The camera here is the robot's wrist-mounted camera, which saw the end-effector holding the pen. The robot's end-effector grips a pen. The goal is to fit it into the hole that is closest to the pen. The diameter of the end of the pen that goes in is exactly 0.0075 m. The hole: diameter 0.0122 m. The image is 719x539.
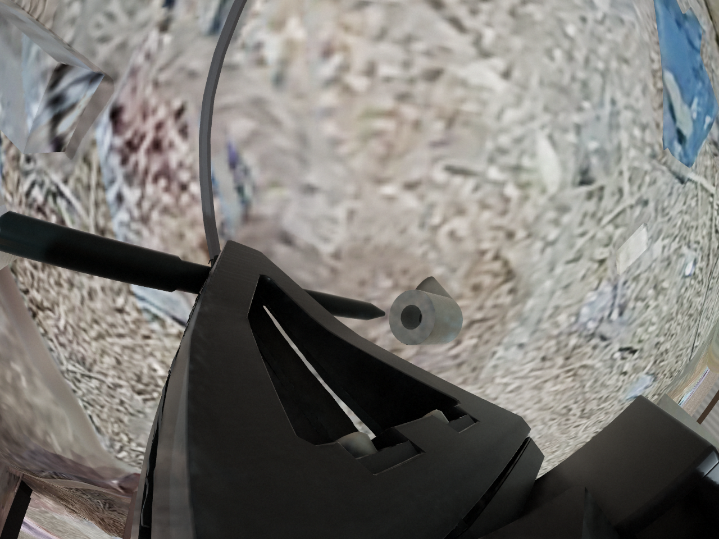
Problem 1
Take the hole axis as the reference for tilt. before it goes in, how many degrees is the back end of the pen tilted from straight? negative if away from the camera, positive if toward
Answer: +4.1°

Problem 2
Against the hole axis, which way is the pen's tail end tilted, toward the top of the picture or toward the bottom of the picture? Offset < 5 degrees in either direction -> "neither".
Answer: neither

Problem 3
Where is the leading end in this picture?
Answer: (385, 314)

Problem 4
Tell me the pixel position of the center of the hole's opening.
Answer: (411, 317)

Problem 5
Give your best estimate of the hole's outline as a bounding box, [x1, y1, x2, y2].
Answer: [400, 304, 421, 329]

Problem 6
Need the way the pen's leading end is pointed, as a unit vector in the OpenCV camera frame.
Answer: [0.61, 0.20, 0.76]

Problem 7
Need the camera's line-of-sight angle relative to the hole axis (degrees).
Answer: 32.9 degrees

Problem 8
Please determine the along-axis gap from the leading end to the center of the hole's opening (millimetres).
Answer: 20.6 mm

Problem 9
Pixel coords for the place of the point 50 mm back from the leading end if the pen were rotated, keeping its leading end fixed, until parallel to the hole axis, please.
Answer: (291, 301)

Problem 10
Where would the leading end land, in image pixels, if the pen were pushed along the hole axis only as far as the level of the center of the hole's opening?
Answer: (411, 317)

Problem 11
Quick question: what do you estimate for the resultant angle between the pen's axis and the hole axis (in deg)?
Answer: 4.3 degrees
